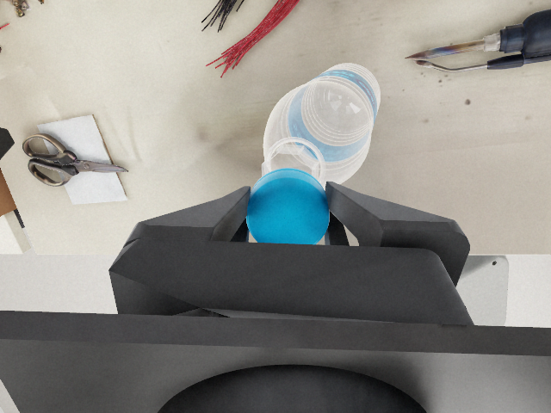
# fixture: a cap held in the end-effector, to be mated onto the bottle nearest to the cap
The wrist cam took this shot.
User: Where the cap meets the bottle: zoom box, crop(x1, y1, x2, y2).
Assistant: crop(240, 110, 410, 280)
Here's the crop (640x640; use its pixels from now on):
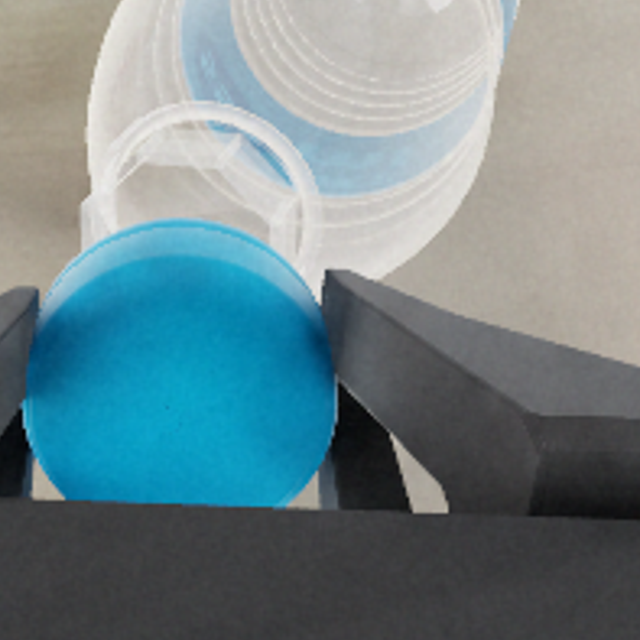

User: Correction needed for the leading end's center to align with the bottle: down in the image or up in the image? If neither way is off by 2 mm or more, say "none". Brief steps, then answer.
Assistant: Leading end at [179, 359], bottle at [178, 253]
Gap along the axis ≈ 22.0 mm
Pushed straight on, it lands at [225, 285]
Its miss has a component of 27.4 px down in the image
Scale that way ≈ 7.55 px/mm
Offset = 27.4 / 7.55 = 3.6 mm
=> up

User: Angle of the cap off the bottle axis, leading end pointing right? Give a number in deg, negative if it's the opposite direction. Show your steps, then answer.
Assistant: Leading end at [179, 359]
10 mm back along its center line: [179, 395]
If it were straight, that would be at [154, 399]
The difference has a component of 23.7 px right
At about 9.37 px/mm, that's 23.7 / 9.37 = 2.5 mm
Its tail end leans asin(2.5 / 10) = 14° that way, so its leading end points left
=> -14

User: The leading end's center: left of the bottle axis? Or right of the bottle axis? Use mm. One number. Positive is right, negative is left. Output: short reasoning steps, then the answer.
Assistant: Leading end at [179, 359], bottle at [178, 253]
Gap along the axis ≈ 22.0 mm
Pushed straight on, it lands at [225, 285]
Its miss has a component of 47.9 px right
Scale that way ≈ 7.93 px/mm
Offset = 47.9 / 7.93 = 6.0 mm
=> 6.0

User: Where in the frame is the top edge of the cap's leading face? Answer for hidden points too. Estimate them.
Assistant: [181, 216]

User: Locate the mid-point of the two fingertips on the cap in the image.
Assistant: [178, 330]

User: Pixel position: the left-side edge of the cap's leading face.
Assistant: [31, 355]

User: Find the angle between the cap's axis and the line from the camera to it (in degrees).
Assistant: 22

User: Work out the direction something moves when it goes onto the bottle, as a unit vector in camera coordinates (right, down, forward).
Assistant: [0.29, -0.42, 0.86]
